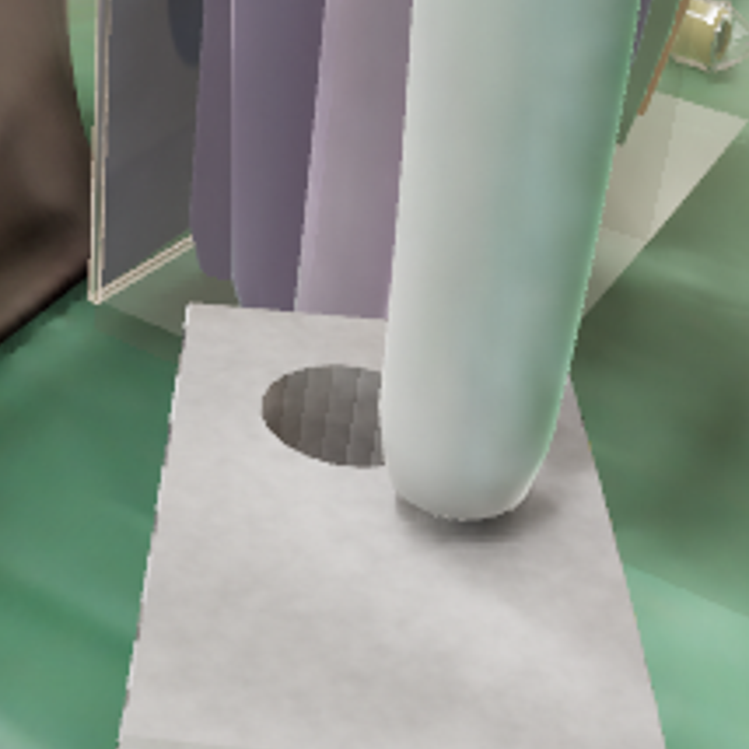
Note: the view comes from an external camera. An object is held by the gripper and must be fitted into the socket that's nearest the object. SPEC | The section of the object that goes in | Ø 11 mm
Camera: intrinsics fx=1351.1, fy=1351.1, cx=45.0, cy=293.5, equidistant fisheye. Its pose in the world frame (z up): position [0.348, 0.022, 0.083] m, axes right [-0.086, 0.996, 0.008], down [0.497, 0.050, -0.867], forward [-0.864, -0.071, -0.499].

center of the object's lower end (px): (454,488)
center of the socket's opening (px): (349,413)
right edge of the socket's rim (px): (437,429)
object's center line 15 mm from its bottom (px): (489,281)
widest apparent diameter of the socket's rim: 178 px
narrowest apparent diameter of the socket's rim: 101 px
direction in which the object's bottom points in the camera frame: [0.03, 0.85, 0.52]
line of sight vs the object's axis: 52°
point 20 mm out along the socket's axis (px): (387,144)
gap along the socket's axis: 1.4 mm
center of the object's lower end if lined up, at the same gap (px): (352,396)
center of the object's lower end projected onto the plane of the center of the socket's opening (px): (450,506)
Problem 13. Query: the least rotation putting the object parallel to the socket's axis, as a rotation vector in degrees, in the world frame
[-2, -2, 0]
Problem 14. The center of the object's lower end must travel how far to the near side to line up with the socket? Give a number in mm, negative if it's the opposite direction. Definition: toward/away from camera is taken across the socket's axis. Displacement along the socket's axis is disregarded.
-8.2
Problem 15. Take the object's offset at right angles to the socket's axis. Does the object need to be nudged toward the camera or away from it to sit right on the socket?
Away from it
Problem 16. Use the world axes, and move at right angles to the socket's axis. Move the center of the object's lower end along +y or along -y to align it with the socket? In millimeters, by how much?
5.5 mm -y
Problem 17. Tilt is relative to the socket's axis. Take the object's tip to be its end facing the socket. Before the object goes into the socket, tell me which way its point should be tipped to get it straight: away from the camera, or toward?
Toward
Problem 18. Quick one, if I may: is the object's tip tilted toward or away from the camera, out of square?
Away
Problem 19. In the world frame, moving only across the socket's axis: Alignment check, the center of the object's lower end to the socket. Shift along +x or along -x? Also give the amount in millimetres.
9.8 mm -x
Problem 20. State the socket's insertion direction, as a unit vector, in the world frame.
[0.00, 0.00, -1.00]
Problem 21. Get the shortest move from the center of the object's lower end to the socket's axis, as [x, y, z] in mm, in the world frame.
[-9.8, -5.5, 0.0]
